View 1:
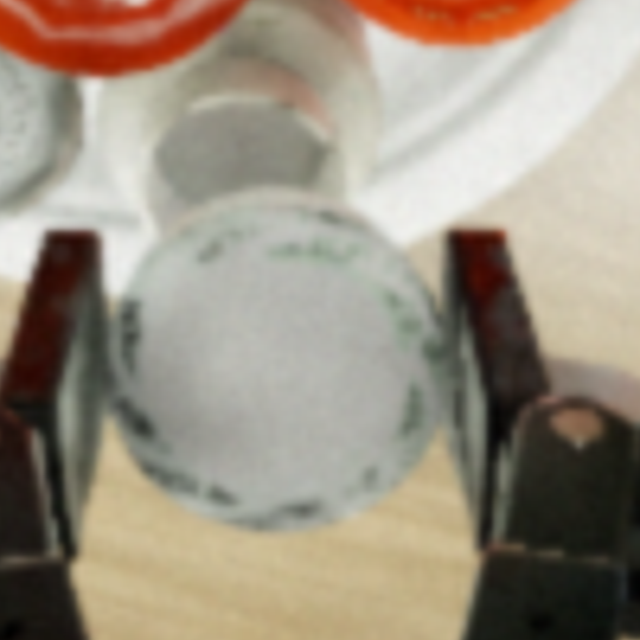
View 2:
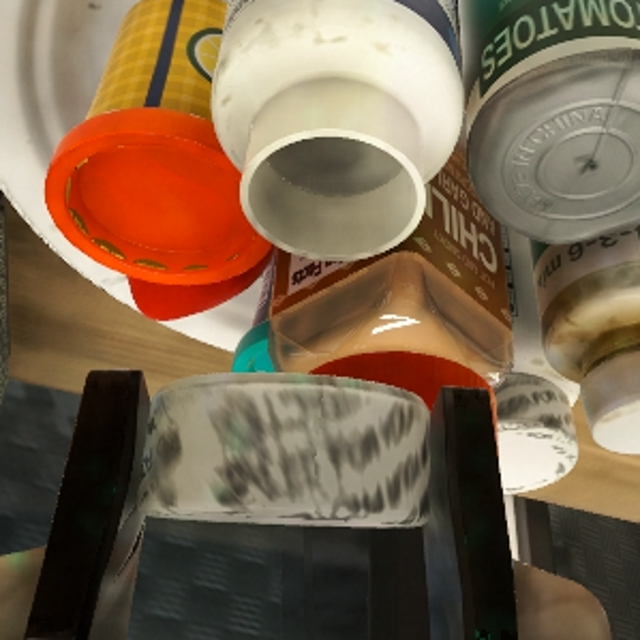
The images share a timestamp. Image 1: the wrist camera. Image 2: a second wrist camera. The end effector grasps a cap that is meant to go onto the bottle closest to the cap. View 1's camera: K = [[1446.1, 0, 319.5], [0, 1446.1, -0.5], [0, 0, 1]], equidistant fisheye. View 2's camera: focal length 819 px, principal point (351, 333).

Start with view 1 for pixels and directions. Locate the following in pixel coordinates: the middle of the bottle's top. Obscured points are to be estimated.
(239, 190)
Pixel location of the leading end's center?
(273, 336)
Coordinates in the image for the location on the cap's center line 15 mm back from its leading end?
(274, 369)
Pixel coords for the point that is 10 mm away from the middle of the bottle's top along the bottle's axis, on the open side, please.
(239, 224)
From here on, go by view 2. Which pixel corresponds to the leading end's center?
(293, 397)
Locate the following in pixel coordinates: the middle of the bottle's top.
(332, 202)
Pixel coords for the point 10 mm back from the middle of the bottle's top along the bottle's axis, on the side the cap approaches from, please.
(330, 247)
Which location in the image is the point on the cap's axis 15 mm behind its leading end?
(287, 505)
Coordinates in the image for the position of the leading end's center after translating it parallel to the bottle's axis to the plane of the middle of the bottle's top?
(307, 201)
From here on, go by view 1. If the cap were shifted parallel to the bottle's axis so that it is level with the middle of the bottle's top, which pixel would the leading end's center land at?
(268, 188)
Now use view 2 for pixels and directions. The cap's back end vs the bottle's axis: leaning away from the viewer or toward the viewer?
away
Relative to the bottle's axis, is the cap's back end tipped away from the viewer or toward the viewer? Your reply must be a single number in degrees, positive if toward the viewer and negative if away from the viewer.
-20.0
